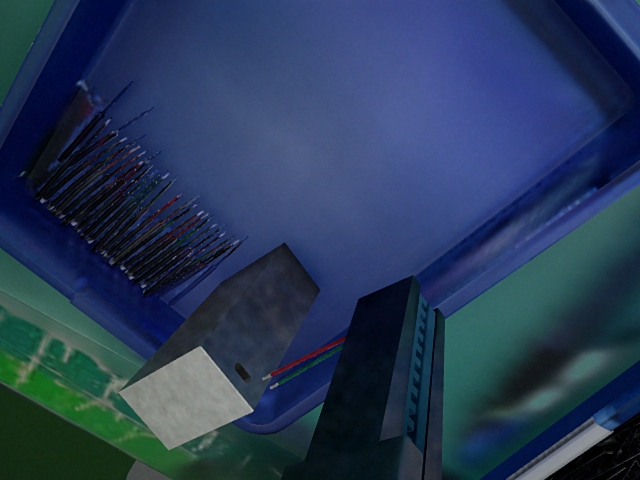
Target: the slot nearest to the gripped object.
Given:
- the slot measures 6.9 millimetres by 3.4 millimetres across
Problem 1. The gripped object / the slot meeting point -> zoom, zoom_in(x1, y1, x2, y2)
zoom_in(210, 300, 380, 470)
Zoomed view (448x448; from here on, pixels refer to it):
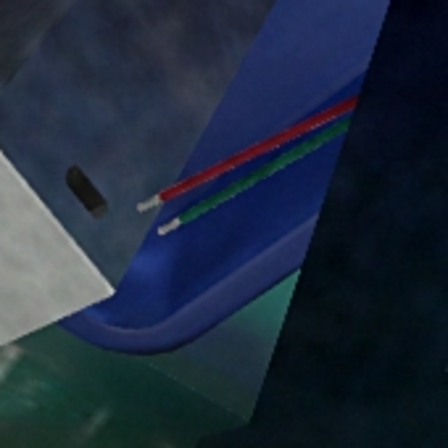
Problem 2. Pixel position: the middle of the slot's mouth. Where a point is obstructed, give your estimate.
(86, 192)
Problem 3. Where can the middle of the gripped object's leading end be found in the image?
(149, 220)
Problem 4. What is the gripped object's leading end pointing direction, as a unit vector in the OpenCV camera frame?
[-0.78, 0.50, 0.37]
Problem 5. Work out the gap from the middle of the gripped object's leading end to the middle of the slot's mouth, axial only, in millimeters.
8.0
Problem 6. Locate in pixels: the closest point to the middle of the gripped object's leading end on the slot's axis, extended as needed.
(136, 167)
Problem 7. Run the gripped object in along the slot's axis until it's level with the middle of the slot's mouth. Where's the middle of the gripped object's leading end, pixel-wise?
(97, 245)
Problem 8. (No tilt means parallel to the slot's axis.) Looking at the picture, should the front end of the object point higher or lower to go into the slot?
higher
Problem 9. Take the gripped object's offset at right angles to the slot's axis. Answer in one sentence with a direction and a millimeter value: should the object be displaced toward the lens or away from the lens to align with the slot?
It should be displaced 1.9 mm away from the lens.
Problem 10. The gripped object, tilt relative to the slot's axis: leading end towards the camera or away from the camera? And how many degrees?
3° towards
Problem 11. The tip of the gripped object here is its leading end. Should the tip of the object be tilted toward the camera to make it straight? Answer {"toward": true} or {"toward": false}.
{"toward": false}
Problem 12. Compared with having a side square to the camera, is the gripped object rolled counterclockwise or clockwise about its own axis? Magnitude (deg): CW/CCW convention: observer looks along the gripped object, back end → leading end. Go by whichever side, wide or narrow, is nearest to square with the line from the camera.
26° counterclockwise
